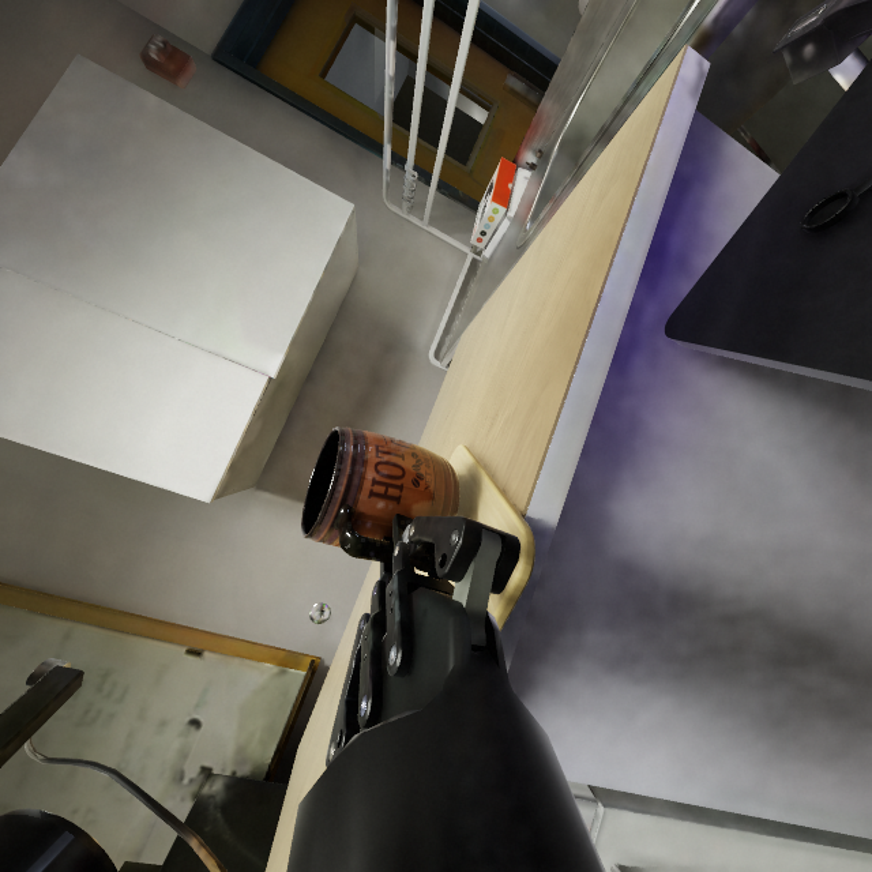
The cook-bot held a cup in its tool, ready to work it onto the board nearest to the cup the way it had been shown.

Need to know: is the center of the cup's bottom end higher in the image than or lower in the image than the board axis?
higher

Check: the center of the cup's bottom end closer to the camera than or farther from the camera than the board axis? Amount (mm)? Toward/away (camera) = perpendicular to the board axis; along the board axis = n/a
Hard to tell from this view: somewhere between 34.0 mm closer and 16.0 mm closer. I'd look again from closer, or from another side.

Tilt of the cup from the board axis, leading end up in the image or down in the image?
up

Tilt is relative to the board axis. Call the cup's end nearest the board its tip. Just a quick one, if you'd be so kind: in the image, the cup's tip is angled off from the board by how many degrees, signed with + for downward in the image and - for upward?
-6°

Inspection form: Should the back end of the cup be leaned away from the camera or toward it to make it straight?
The back end should be leaned 20° away from the camera.

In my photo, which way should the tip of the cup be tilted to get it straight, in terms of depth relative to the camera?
Toward the camera
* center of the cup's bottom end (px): (431, 502)
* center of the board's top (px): (448, 534)
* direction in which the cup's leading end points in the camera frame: [0.80, 0.32, 0.51]
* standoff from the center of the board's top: 31.9 mm
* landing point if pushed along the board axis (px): (461, 513)
